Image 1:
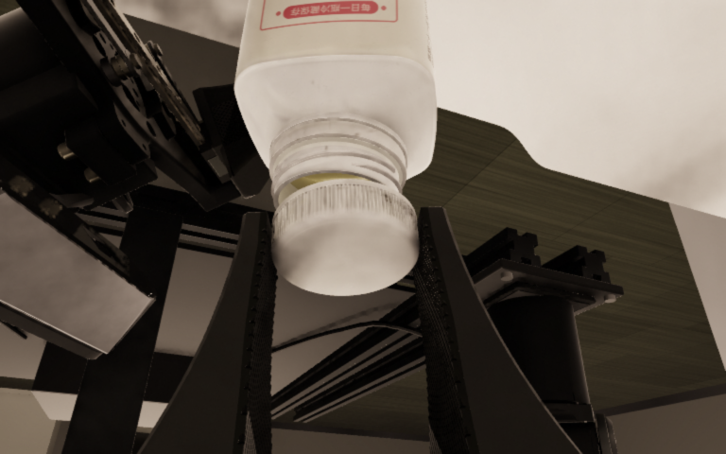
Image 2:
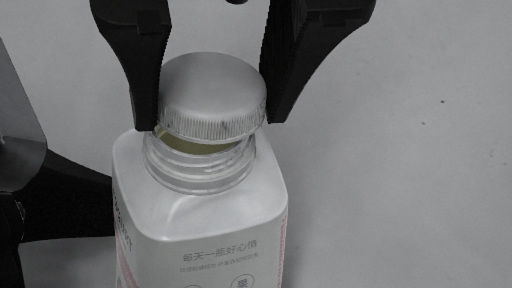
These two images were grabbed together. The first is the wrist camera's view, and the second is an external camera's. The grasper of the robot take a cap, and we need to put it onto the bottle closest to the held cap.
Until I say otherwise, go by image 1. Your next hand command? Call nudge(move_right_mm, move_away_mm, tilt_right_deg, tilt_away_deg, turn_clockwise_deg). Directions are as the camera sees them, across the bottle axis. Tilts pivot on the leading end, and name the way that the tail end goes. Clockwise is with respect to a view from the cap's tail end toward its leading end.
nudge(-2.7, -0.6, -4, 8, 0)
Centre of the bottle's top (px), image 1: (336, 206)
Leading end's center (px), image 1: (344, 226)
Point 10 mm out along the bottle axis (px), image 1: (334, 238)
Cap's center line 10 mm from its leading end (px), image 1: (346, 256)
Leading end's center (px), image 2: (207, 109)
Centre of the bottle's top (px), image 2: (199, 120)
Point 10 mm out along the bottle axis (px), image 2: (199, 100)
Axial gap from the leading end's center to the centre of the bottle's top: 5.8 mm
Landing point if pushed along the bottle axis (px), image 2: (207, 120)
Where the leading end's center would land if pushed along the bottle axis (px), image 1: (345, 208)
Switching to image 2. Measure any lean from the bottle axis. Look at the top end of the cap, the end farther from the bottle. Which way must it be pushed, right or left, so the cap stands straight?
Left
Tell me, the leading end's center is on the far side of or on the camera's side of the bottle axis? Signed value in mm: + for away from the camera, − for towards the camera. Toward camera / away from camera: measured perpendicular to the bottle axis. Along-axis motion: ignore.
-0.3
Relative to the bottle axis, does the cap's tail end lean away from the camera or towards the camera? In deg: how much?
Away, 9 deg
